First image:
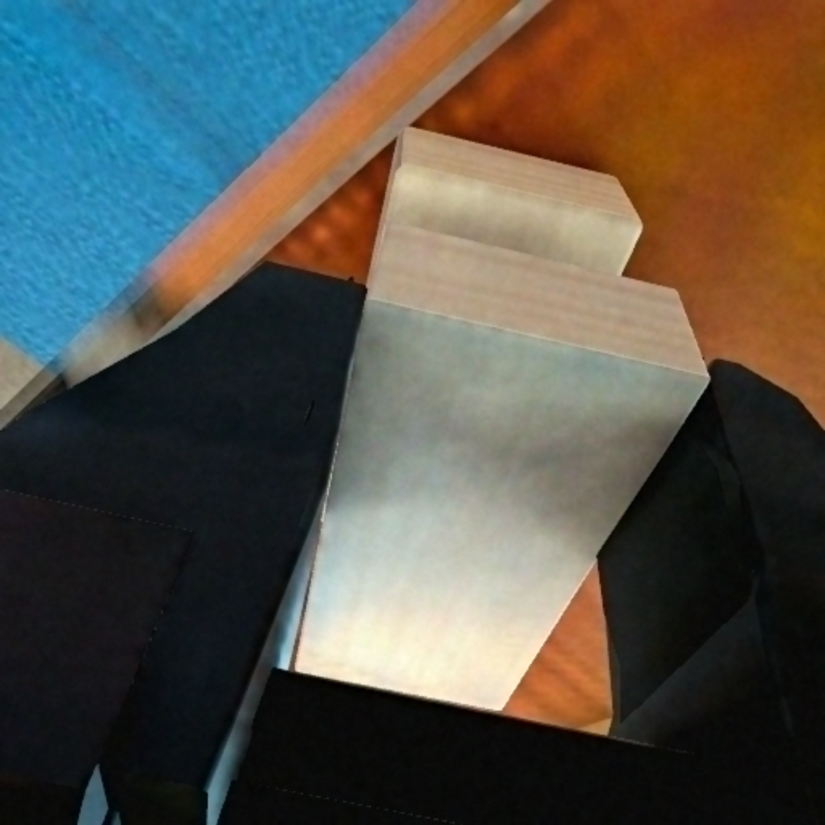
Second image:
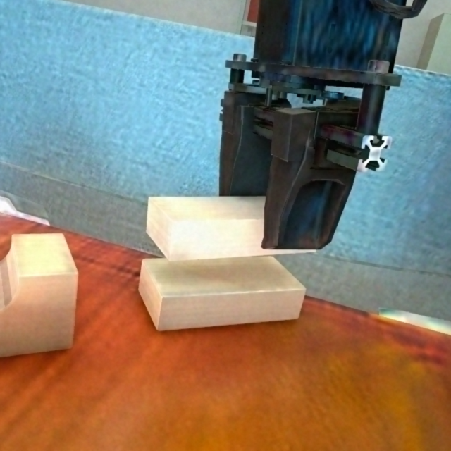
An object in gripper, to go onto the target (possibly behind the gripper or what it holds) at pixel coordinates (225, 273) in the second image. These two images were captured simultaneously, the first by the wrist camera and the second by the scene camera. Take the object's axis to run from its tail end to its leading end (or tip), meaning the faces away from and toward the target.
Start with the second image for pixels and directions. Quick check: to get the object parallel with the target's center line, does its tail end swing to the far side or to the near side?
Near side

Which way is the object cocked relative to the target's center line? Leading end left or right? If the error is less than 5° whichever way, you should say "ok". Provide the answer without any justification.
ok

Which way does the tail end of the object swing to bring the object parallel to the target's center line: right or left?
Right

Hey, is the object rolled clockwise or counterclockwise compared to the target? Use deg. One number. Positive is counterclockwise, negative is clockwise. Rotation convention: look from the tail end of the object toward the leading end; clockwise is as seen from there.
1

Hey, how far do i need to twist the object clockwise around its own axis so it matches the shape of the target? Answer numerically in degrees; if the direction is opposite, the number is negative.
1
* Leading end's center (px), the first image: (457, 468)
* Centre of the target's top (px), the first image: (454, 400)
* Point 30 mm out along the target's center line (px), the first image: (463, 573)
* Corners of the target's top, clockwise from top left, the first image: (394, 161), (650, 221), (494, 554), (317, 525)
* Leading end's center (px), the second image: (231, 242)
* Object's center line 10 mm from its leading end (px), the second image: (234, 218)
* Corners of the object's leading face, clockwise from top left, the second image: (145, 232), (278, 227), (316, 252), (169, 261)
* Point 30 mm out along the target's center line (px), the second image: (239, 203)
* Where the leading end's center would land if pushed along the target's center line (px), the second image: (225, 273)
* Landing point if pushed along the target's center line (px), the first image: (454, 399)

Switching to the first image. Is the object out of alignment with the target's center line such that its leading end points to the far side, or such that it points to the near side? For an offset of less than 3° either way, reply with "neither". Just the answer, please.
neither
